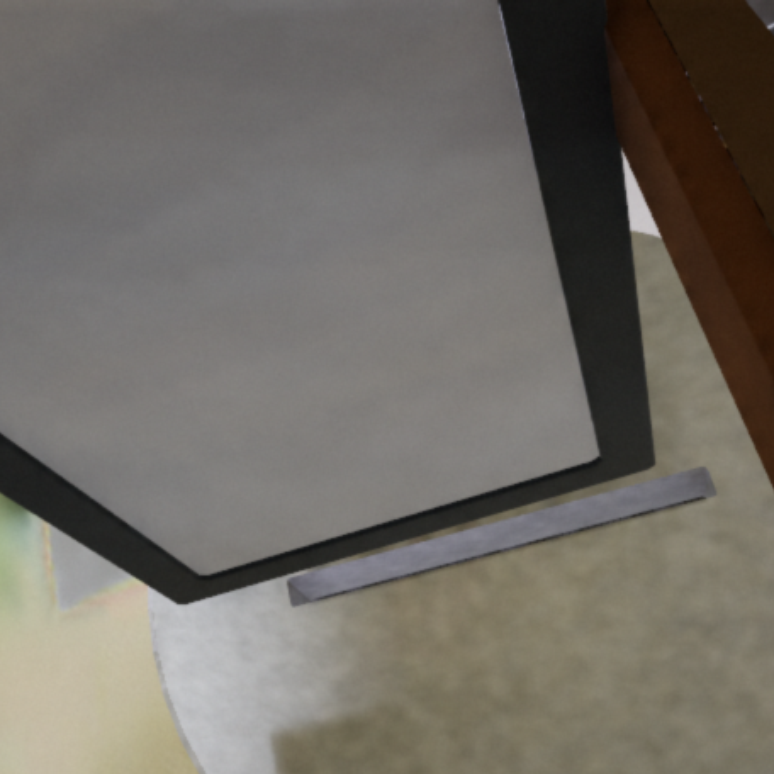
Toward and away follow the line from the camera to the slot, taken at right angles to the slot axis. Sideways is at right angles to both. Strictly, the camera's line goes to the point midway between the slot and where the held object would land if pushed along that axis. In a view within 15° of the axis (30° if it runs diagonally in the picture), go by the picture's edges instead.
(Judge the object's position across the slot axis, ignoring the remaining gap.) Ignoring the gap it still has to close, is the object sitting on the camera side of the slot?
Yes

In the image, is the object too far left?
Yes

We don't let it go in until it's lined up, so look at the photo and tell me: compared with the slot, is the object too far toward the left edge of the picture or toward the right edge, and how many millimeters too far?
Toward the left edge, 10.3 mm
